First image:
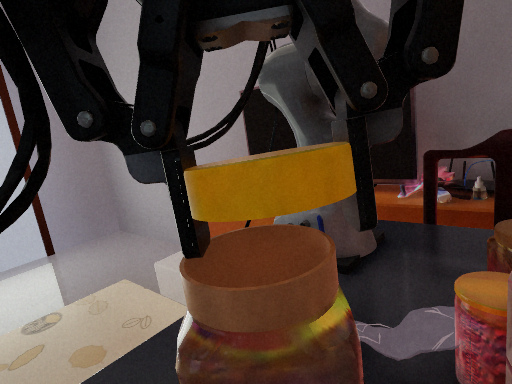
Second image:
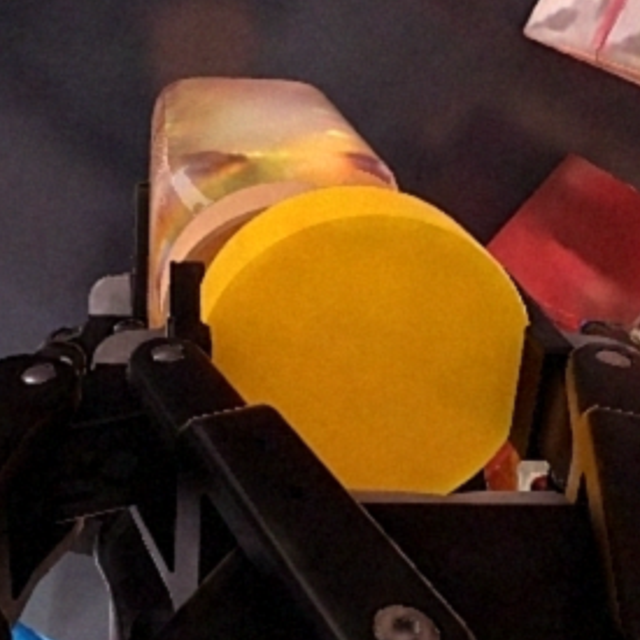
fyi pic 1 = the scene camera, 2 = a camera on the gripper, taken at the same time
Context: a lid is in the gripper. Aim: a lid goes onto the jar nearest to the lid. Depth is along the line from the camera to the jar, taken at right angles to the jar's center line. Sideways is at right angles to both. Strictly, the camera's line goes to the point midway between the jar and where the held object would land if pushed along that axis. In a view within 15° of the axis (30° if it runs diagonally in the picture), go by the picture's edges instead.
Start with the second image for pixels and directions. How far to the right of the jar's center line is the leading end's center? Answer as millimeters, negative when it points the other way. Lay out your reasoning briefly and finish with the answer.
Leading end at (345, 335), jar at (288, 323)
Gap along the axis ≈ 16.0 mm
Pushed straight on, it lands at (328, 296)
Its miss has a component of 46.5 px right
Scale that way ≈ 4.8 px/mm
Offset = 46.5 / 4.8 = 9.7 mm
=> 9.7

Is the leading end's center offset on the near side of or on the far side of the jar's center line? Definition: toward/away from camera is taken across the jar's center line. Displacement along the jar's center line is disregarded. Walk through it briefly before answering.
The second image: leading end at (345, 335), jar at (288, 323)
The first image: leading end at (272, 198), jar at (256, 249)
Let g be the gap along the axis, d the offset away from the second image's camera, and s the offset to the right in the second image
s ≈ 9.7 mm
In the second image it looks 5.2 mm out along the axis: 0.51 g + 0.86 d - 0.05 s = 5.2
In the first image it looks 17.0 mm out along the axis: 0.93 g - 0.35 d + 0.12 s = 17.0
Solving: g = 16.0 mm, d = -2.9 mm
=> near side

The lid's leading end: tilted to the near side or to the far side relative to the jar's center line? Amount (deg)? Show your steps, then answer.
Leading end at (345, 335)
10 mm back along its center line: (356, 360)
If it were straight, that would be at (357, 363)
The difference has a component of 3.4 px to the near side
At about 4.81 px/mm, that's 3.4 / 4.81 = 0.7 mm
Its back end leans asin(0.7 / 10) = 4° that way, so its leading end points to the far side
=> far side, 4°
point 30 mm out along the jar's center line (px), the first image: (243, 165)
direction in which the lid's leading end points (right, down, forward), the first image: [0.17, 0.98, 0.14]
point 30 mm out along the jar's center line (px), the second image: (315, 407)
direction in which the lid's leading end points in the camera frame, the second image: [-0.01, -0.28, 0.96]
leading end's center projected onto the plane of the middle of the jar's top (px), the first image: (277, 240)
